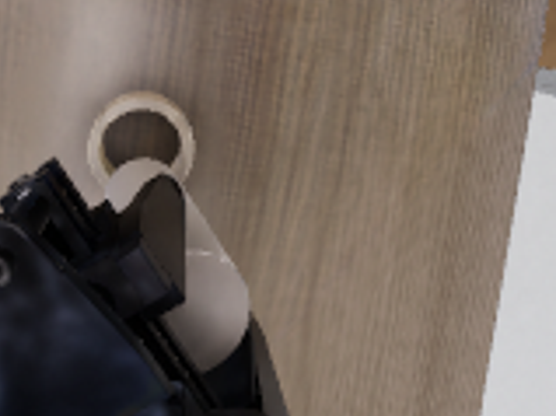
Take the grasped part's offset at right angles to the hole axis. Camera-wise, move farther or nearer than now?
Nearer
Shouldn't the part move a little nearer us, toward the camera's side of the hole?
Yes
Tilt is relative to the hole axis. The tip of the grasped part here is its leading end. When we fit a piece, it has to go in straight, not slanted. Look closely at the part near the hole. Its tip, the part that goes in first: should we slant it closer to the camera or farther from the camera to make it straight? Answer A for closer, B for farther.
A
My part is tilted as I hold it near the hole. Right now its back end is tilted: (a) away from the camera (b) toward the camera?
b
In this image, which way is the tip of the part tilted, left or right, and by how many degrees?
Left, 7 degrees
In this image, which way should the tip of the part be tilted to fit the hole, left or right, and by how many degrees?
Right, 7 degrees
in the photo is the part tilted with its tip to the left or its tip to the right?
left
